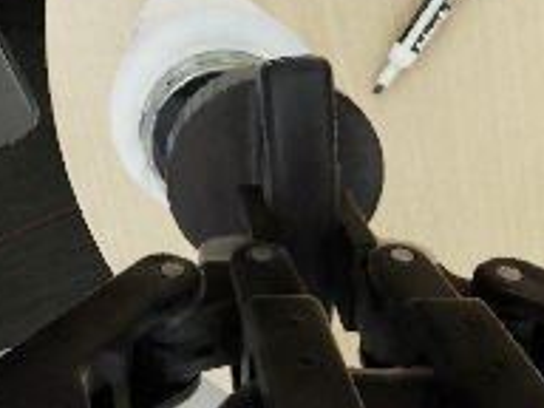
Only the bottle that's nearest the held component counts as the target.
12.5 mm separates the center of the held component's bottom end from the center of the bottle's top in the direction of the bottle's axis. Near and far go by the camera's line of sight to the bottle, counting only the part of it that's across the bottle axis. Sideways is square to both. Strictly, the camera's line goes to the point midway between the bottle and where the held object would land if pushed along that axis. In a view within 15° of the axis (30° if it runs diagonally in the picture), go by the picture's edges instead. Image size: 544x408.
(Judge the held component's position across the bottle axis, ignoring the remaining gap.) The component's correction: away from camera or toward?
Toward the camera.
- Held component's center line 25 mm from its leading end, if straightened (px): (277, 186)
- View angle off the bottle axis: 20°
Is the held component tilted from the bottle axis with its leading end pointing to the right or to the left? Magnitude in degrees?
1° right
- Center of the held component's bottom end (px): (264, 158)
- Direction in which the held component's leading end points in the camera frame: [0.01, -0.32, 0.95]
